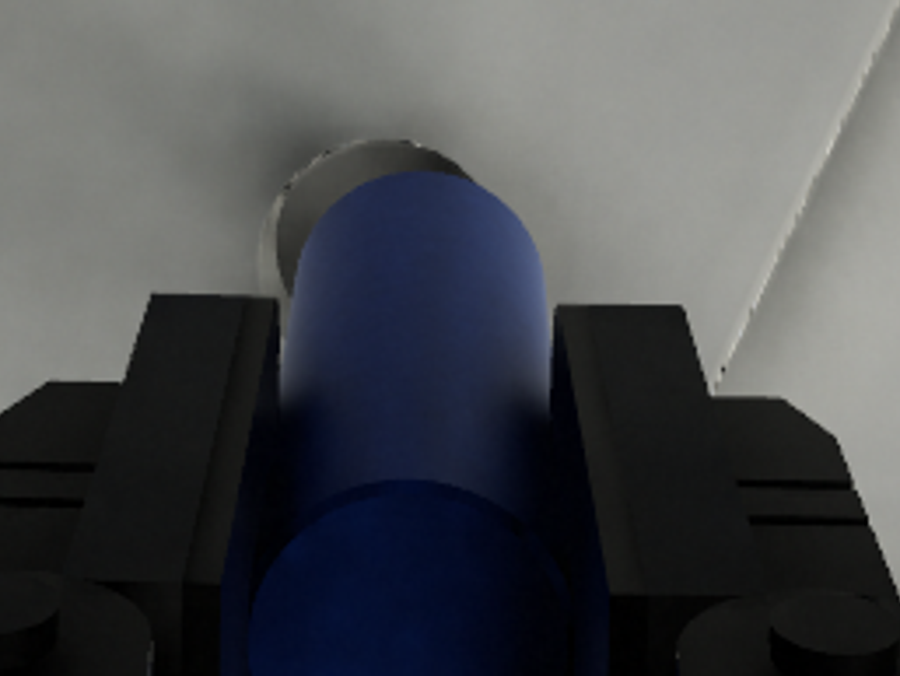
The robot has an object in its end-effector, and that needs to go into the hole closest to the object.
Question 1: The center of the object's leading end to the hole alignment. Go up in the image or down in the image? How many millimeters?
Up, 0.2 mm

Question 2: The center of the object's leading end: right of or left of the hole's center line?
Right

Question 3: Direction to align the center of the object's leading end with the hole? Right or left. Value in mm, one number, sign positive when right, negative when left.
-2.8

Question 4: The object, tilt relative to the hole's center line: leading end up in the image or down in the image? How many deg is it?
Up, 12°

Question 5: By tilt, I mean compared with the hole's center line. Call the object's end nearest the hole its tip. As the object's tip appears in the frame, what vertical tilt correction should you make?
Tip tilted down
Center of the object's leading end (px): [420, 289]
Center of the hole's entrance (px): [382, 264]
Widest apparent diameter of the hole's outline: 250 px
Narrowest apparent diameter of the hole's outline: 244 px
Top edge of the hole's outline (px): [383, 139]
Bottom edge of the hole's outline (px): [382, 391]
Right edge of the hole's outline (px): [506, 265]
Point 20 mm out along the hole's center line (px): [370, 302]

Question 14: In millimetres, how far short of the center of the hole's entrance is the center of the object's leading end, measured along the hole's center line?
Unclear when looking along the axis: roughly 0 to 21 mm. A look from the side would help.
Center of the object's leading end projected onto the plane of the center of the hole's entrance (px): [424, 268]
